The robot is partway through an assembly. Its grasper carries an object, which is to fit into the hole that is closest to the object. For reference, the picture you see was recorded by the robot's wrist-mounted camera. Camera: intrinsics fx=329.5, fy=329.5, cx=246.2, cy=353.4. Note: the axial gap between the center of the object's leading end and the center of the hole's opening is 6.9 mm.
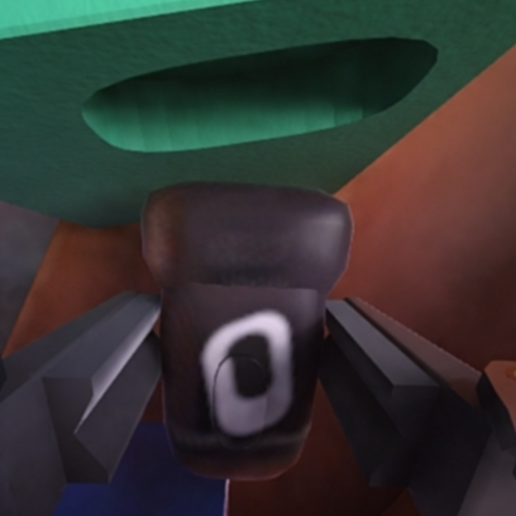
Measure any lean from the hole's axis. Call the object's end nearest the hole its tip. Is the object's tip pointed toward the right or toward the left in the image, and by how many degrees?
Toward the right, 11°
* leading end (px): x=249, y=187
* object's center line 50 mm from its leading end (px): x=240, y=364
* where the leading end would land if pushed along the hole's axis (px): x=246, y=157
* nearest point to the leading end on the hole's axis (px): x=260, y=150
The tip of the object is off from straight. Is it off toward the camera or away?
toward
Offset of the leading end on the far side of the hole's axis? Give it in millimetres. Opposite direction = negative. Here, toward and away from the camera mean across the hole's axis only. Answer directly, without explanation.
25.2
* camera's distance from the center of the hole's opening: 7.3 cm
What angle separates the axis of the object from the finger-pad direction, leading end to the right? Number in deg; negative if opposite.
1
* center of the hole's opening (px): x=255, y=107
